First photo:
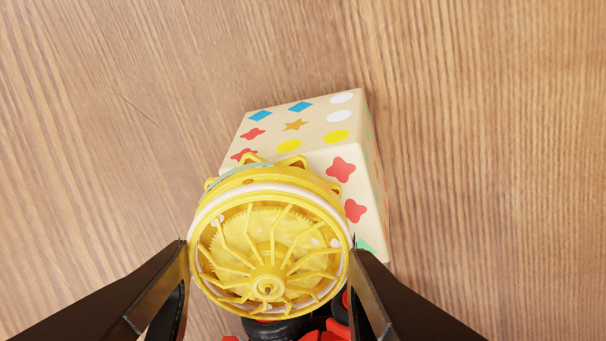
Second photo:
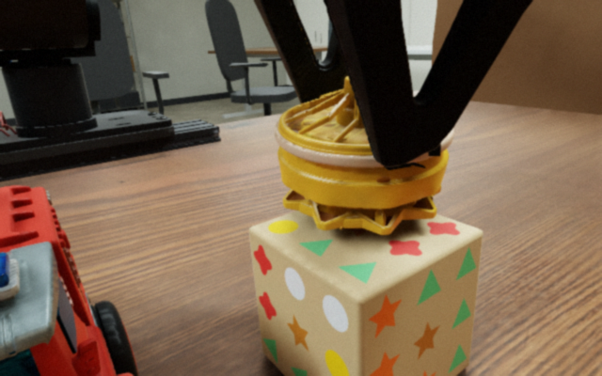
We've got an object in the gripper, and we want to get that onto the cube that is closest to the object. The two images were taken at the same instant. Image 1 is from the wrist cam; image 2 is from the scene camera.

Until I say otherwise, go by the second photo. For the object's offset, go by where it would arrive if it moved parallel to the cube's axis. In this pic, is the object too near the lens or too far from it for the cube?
Too far
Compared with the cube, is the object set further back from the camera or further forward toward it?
Further back
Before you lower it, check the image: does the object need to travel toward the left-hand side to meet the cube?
No
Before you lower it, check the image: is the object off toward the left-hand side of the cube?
Yes
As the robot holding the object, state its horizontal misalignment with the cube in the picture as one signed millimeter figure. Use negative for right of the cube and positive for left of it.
+0.6 mm
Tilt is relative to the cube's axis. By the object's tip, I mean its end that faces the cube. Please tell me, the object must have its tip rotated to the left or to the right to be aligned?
To the right.
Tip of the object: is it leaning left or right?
Left.
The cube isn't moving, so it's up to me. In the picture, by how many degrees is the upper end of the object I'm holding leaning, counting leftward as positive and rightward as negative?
-2°
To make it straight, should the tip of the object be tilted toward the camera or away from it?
The tip should be tilted 6° toward the camera.
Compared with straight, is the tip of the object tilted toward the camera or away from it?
The tip is tilted 6° away from the camera.
